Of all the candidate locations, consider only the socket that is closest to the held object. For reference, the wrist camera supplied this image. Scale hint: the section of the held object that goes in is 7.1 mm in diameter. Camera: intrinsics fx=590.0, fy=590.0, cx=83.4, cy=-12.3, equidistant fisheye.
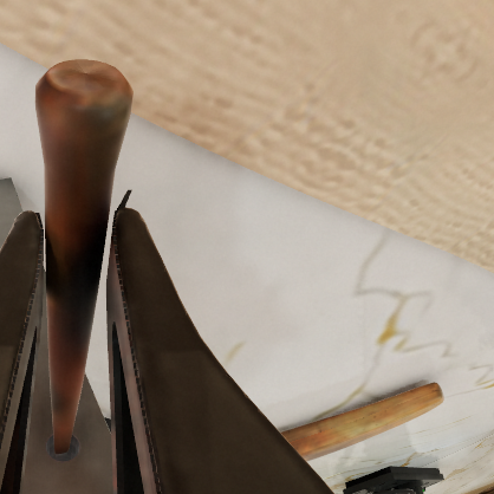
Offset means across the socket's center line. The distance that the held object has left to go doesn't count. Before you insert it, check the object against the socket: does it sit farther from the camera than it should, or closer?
Closer
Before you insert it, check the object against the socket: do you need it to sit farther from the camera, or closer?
Farther
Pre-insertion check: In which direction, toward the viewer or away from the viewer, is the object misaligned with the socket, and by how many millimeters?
Toward the viewer, 2 mm
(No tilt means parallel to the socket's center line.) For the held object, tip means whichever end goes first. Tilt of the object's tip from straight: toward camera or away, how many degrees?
Toward, 12°
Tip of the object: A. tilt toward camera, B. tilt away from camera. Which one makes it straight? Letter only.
B
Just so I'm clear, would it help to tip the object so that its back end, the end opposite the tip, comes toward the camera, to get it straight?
Yes
